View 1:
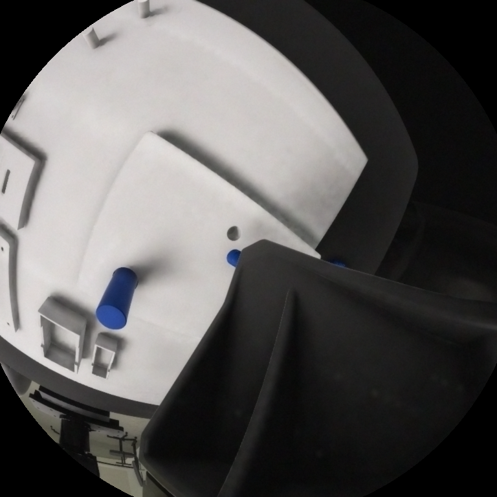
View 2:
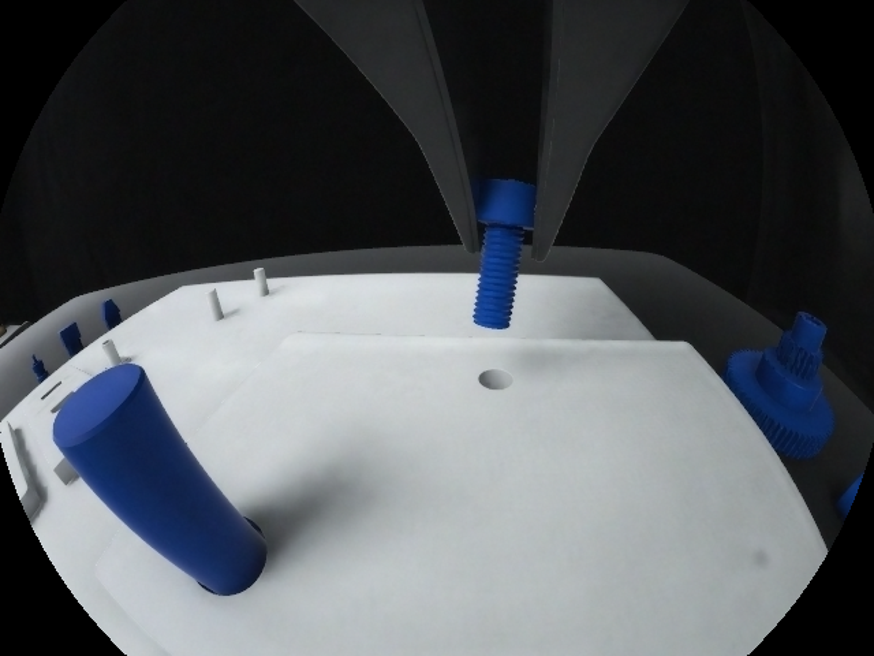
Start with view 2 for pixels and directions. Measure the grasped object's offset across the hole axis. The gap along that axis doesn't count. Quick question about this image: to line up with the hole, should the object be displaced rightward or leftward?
It should be displaced rightward.

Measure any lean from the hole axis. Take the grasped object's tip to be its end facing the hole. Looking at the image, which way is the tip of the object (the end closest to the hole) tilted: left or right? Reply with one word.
left

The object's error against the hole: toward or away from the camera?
Toward

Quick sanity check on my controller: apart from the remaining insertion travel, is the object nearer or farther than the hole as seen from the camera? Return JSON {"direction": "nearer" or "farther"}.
{"direction": "nearer"}

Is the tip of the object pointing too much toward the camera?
Yes
